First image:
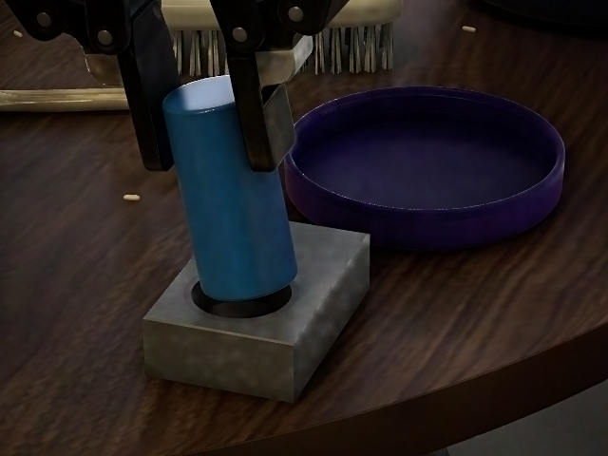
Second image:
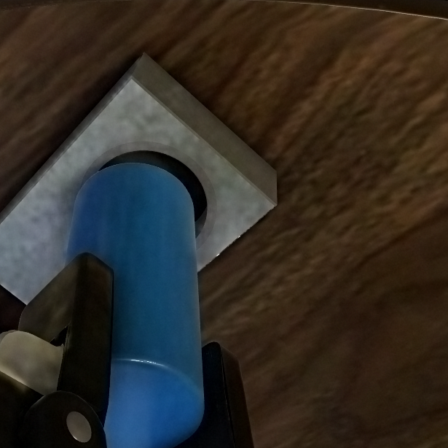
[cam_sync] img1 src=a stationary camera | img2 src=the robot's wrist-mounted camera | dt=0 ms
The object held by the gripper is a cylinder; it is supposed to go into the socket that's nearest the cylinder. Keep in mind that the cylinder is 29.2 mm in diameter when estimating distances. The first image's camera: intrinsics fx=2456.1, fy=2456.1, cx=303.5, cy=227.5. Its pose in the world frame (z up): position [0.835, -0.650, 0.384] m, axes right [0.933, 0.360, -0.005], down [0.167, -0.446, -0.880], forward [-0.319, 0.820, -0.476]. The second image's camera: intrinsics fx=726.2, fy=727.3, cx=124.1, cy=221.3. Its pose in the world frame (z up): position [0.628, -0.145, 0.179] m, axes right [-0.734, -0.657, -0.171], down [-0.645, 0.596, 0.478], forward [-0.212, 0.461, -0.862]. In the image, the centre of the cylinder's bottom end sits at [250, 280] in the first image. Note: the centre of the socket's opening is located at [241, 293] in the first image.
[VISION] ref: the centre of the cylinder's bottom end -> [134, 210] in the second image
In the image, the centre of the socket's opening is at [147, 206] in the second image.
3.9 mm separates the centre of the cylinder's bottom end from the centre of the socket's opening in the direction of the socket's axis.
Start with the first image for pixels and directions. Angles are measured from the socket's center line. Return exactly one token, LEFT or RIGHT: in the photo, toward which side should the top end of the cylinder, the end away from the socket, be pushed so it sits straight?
RIGHT

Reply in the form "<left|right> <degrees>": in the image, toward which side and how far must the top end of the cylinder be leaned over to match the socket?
right 10

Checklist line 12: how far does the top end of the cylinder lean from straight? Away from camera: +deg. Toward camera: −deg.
6°

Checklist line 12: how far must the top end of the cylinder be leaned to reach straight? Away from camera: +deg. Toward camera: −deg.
-6°

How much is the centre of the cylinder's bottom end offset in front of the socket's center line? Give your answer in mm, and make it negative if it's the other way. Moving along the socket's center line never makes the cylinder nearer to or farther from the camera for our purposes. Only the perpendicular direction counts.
-0.5

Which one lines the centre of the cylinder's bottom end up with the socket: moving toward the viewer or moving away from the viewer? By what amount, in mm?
0.5 mm toward
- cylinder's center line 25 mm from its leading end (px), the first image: [234, 203]
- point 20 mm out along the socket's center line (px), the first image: [240, 233]
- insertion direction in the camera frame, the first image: [0.01, 0.88, 0.48]
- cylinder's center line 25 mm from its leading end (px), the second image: [130, 280]
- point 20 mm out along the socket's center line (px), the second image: [134, 246]
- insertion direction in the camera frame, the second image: [0.17, -0.48, 0.86]
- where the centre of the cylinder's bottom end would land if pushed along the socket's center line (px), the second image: [136, 203]
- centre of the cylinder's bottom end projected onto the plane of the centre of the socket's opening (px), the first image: [250, 292]

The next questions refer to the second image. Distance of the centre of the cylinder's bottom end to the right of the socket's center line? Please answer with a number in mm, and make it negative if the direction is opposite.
-2.7

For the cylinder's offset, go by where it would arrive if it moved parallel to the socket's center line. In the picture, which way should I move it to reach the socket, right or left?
right
